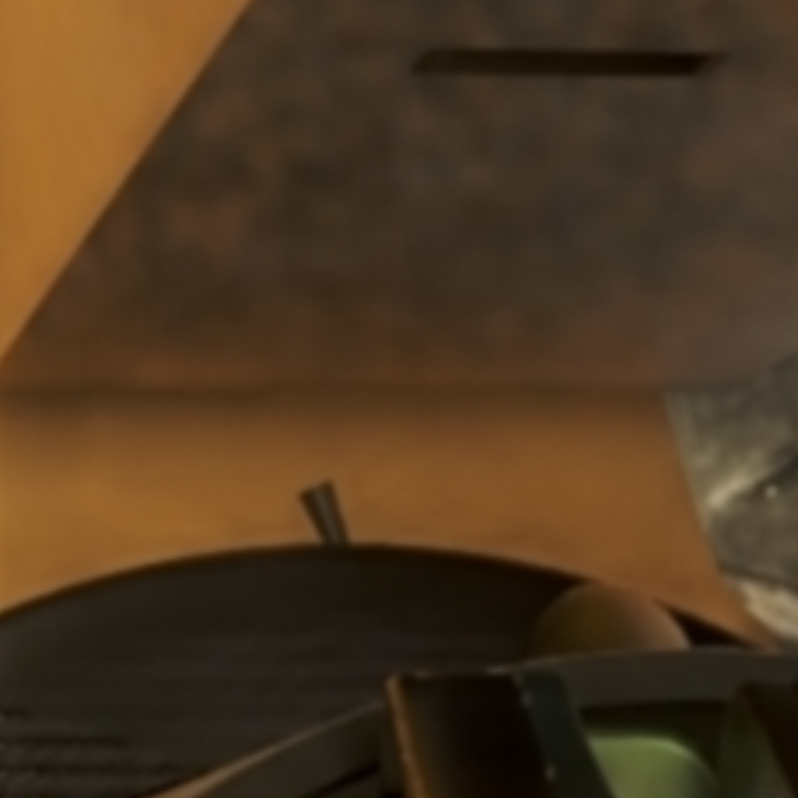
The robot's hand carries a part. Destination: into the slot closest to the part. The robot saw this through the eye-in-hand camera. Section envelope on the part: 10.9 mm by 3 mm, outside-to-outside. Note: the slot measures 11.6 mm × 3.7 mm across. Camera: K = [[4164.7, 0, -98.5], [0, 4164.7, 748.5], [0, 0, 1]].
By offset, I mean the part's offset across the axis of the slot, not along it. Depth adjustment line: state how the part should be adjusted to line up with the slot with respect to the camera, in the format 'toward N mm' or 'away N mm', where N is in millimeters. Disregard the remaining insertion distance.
toward 3.4 mm

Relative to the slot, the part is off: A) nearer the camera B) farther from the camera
B

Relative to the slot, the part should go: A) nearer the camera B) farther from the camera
A
